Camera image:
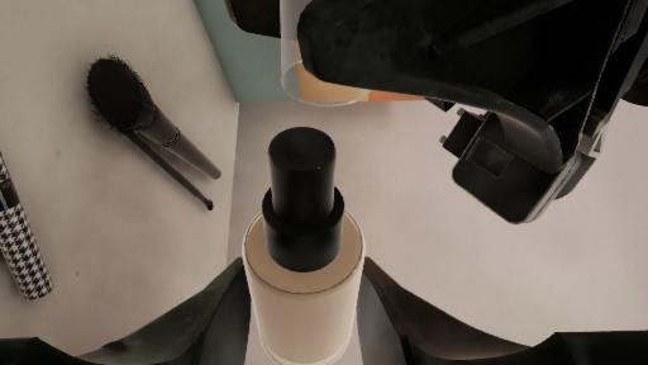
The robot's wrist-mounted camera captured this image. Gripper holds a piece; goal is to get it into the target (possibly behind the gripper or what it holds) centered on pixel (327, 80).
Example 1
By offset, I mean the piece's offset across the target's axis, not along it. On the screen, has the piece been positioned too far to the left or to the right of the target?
It has been positioned too far to the left.
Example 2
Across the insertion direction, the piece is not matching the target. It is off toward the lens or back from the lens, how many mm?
Toward the lens, 14.8 mm.
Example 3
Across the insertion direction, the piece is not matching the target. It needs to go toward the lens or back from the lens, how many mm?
Back from the lens, 14.8 mm.
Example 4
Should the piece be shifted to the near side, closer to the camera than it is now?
No
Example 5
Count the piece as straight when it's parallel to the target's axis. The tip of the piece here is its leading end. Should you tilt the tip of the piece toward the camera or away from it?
away
